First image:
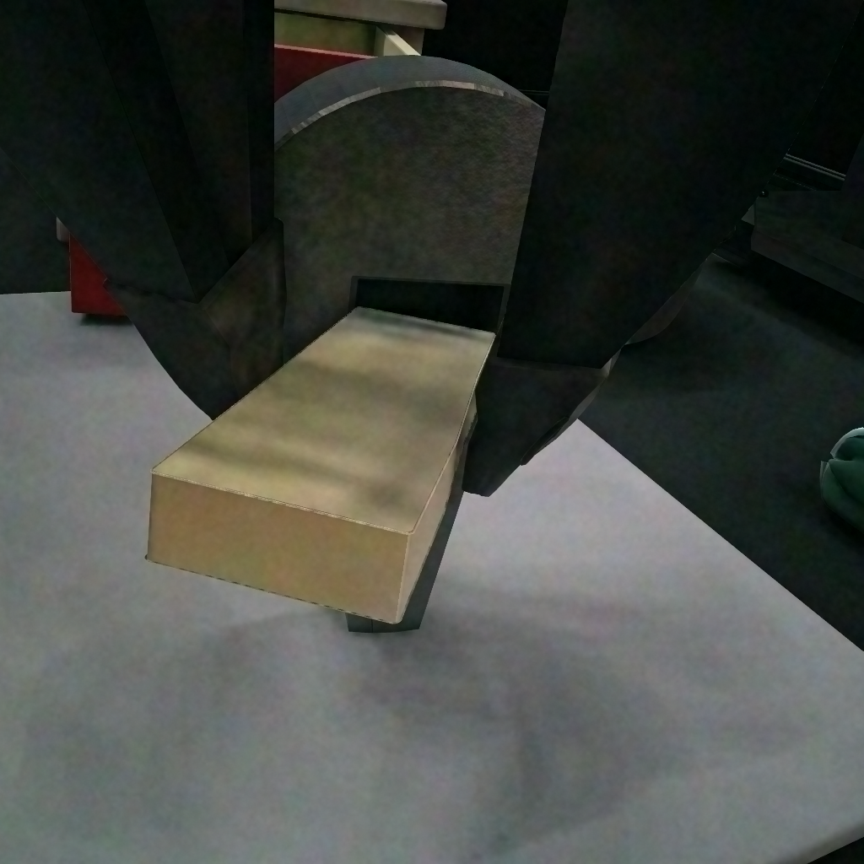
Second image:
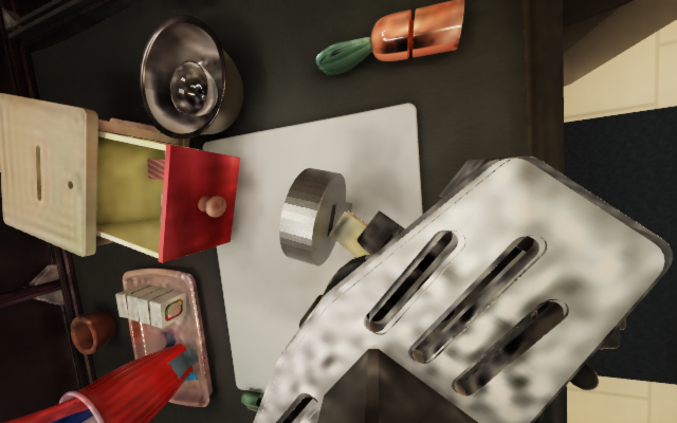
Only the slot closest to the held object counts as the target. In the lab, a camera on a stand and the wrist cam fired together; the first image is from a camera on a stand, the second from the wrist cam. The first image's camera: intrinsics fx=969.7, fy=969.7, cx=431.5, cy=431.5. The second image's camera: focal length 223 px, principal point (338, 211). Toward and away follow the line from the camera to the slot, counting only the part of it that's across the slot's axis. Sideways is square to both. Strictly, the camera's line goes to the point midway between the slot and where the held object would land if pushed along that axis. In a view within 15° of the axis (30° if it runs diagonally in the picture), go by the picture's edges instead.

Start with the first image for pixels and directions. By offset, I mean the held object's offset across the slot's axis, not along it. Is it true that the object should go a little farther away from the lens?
No
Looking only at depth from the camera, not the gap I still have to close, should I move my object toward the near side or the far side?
Toward the near side.
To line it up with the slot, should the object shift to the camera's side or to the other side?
the camera's side
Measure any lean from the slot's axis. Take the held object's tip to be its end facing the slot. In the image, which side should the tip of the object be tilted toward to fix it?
Left
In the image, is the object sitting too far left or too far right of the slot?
Left
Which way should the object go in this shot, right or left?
It should go right.
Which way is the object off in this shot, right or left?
It's off to the left.
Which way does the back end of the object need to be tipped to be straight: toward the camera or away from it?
The back end needs to be tipped away from the camera.
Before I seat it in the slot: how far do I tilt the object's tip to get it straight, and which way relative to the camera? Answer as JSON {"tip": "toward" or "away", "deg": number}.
{"tip": "toward", "deg": 19}
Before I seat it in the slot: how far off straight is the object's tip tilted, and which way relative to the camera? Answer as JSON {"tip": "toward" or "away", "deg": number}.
{"tip": "away", "deg": 19}
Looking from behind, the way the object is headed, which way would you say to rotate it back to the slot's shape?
Counterclockwise.
